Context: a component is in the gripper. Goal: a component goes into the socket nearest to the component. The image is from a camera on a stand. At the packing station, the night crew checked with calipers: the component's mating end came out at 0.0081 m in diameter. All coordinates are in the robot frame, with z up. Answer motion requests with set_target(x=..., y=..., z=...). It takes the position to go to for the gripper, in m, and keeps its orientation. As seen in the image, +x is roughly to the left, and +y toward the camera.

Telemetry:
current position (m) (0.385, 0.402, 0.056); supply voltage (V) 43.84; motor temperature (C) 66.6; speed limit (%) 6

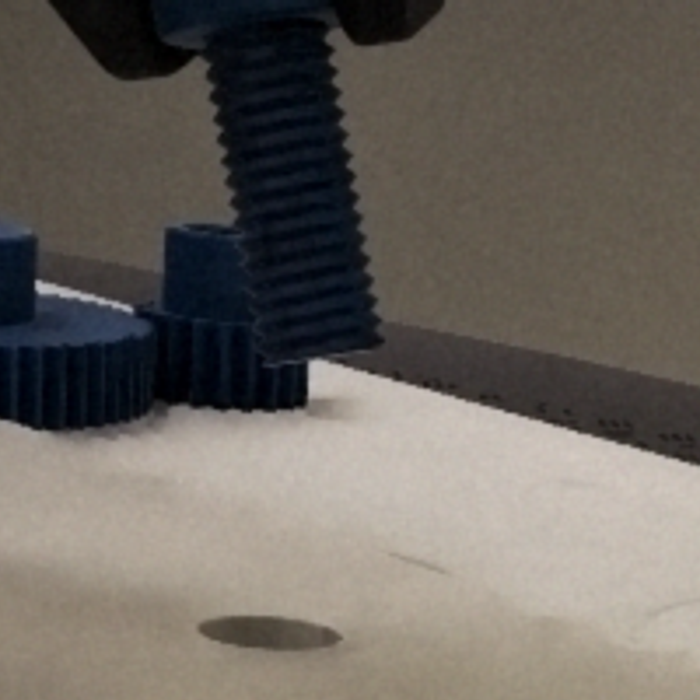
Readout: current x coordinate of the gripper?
0.385
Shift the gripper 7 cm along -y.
set_target(x=0.385, y=0.332, z=0.056)
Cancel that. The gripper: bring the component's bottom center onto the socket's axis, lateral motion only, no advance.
set_target(x=0.387, y=0.402, z=0.056)
